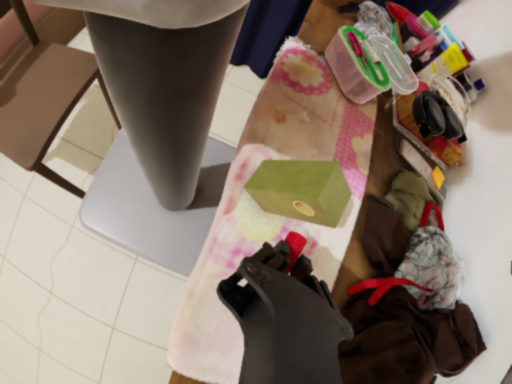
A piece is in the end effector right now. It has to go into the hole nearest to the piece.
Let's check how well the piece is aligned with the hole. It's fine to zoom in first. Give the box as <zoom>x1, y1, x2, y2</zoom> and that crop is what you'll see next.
<zoom>270, 180, 370, 280</zoom>
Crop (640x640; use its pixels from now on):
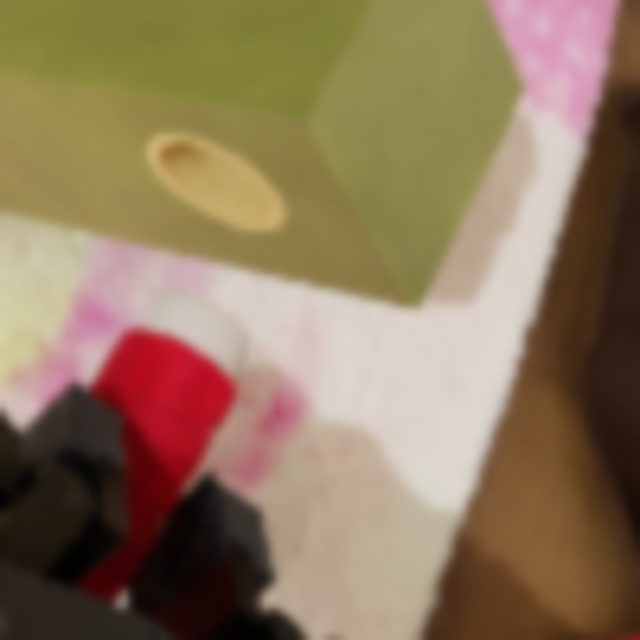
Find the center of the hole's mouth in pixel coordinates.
[215, 183]
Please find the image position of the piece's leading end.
[205, 319]
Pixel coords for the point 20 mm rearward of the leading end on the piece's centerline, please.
[134, 442]
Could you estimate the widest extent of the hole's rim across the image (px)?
129 px
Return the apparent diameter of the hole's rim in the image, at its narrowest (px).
53 px
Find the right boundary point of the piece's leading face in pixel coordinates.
[251, 345]
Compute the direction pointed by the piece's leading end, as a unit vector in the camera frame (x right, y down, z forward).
[0.53, -0.76, 0.36]
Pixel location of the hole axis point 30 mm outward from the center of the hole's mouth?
[112, 354]
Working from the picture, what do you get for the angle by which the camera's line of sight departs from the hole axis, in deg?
66°
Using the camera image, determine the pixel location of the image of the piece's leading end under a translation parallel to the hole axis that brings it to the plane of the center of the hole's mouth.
[273, 200]
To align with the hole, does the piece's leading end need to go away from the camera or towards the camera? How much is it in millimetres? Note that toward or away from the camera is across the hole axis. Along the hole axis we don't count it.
Hard to tell from this view: probably between 0.0 mm and 10.0 mm away. A closer look or another angle would help.
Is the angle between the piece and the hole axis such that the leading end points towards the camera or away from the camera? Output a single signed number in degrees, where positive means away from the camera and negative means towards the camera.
0
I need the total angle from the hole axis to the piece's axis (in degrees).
1°
